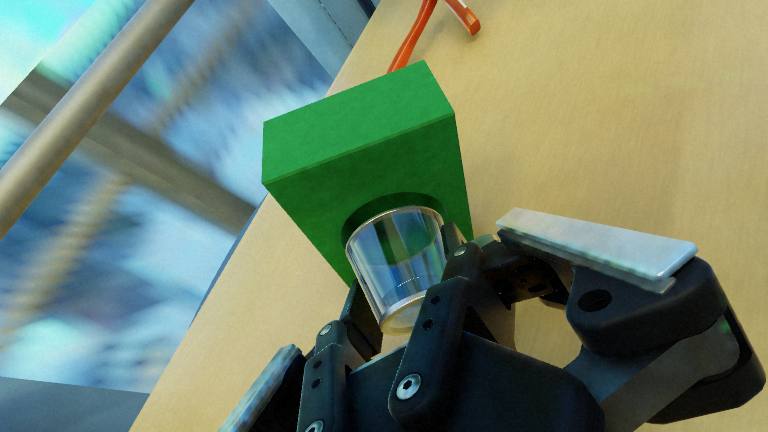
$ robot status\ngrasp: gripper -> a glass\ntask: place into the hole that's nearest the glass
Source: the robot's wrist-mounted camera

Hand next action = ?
Swing the glass's back end 5° to the left and 3° nearer to the camera, pivoting on its leading end. Then guide it straight in.
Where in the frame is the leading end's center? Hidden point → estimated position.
(395, 239)
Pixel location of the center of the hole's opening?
(395, 231)
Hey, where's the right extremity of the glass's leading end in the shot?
(442, 222)
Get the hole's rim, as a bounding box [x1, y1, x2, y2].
[340, 192, 447, 262]
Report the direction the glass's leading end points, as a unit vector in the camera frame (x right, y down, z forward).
[-0.29, -0.75, 0.59]
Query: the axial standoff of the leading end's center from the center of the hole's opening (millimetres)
4.7 mm
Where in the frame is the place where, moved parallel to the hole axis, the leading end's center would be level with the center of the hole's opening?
(393, 231)
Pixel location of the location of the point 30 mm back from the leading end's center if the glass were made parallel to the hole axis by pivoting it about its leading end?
(410, 294)
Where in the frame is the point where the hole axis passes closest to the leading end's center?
(397, 238)
